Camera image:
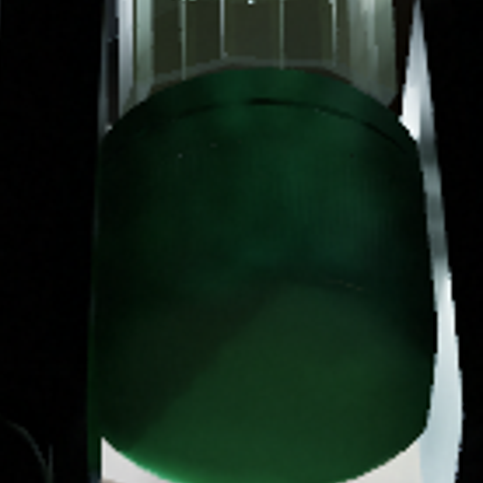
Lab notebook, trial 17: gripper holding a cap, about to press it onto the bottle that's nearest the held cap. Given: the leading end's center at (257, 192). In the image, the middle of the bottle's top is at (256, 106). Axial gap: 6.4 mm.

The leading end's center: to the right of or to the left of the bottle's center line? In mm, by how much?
left, 0.2 mm
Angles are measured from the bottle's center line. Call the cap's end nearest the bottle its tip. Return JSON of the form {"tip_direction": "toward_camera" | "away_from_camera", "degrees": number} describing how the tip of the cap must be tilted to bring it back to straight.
{"tip_direction": "toward_camera", "degrees": 26.2}
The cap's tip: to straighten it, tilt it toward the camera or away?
Toward, by 26.2°.
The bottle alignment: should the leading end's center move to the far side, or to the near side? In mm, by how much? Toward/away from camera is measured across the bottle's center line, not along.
near side, 0.6 mm
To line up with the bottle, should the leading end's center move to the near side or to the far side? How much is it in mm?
near side, 0.6 mm
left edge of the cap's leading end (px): (84, 198)
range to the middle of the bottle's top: 15.3 cm
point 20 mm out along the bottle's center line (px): (264, 374)
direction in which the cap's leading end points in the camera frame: [-0.03, -0.68, 0.73]
